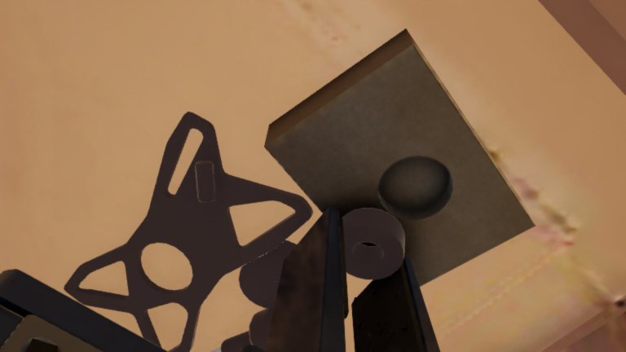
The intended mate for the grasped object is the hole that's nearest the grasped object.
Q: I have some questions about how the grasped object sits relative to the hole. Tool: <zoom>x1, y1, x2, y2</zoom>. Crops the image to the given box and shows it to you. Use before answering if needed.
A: <zoom>230, 50, 520, 340</zoom>
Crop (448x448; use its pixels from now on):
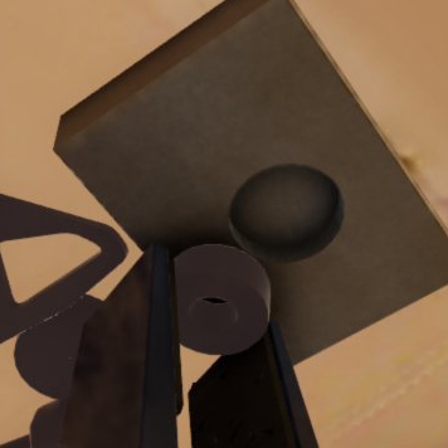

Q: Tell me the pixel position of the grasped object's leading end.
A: (216, 285)

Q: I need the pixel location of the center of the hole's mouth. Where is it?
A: (286, 215)

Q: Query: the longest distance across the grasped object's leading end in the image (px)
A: 107 px

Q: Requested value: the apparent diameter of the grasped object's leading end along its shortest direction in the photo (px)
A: 81 px

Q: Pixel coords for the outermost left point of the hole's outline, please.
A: (228, 224)

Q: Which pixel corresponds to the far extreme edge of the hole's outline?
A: (293, 262)

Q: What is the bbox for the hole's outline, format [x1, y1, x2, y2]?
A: [228, 163, 344, 263]

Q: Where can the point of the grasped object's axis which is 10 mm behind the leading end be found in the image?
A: (212, 316)

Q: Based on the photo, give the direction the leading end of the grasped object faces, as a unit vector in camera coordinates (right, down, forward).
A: [0.16, -0.57, 0.81]

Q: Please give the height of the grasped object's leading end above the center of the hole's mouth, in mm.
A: 3.4 mm

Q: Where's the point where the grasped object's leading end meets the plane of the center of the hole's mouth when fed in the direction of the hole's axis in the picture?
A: (215, 276)

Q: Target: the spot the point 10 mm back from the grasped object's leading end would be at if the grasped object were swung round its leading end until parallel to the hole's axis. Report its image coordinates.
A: (219, 313)

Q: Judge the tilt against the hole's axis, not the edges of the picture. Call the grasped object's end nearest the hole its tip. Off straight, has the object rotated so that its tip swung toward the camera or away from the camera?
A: Toward the camera

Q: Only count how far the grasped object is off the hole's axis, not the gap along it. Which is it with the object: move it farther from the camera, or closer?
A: Move it closer to the camera, 12.5 mm.

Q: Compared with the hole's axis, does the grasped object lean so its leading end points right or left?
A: Right

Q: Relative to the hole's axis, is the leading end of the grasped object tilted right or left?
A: Right
